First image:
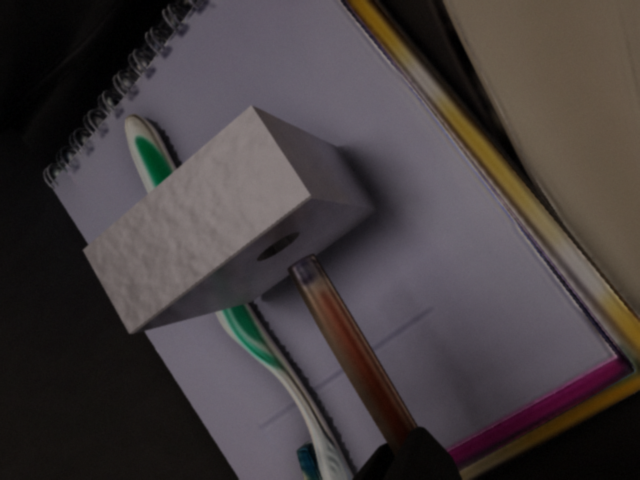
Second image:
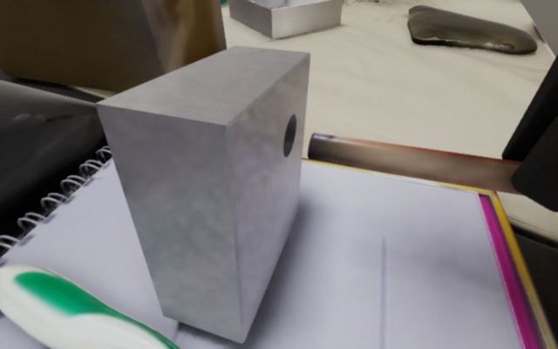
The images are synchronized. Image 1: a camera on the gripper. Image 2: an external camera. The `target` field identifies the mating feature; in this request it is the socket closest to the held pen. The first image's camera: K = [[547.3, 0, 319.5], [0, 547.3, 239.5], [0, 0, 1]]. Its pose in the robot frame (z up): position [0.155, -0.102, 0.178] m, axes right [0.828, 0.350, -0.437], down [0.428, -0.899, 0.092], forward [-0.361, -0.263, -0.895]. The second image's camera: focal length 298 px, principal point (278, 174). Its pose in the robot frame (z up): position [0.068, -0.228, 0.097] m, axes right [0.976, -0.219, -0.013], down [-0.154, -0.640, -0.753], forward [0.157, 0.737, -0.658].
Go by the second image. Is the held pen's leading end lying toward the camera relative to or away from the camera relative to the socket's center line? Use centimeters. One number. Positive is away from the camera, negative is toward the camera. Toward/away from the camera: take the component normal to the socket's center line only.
0.3
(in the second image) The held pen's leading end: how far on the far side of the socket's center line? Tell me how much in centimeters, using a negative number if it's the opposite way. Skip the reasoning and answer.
0.3
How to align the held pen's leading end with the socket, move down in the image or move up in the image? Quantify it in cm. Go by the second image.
up, 0.2 cm
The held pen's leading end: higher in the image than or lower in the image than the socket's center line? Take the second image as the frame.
lower
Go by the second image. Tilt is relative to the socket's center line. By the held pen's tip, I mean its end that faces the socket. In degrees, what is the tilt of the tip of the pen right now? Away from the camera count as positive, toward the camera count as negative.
+2°
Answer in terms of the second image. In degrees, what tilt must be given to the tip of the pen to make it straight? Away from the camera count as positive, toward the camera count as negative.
-2°
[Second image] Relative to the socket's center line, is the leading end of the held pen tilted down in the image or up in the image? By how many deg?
down, 1°
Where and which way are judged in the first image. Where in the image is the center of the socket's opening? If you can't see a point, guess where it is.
(278, 246)
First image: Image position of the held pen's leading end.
(300, 261)
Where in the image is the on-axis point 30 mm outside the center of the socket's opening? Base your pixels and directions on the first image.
(334, 335)
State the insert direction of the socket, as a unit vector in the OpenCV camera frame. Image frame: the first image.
[-0.54, -0.82, 0.18]
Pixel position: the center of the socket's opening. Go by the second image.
(290, 136)
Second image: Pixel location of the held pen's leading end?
(311, 145)
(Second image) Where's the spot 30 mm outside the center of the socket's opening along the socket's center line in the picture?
(386, 152)
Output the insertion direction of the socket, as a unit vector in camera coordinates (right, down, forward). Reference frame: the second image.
[-0.95, -0.19, 0.24]
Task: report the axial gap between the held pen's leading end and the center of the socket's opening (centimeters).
0.7 cm
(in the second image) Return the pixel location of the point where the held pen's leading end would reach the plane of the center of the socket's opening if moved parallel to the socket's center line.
(291, 142)
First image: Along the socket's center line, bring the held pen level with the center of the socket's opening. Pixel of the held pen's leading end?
(288, 242)
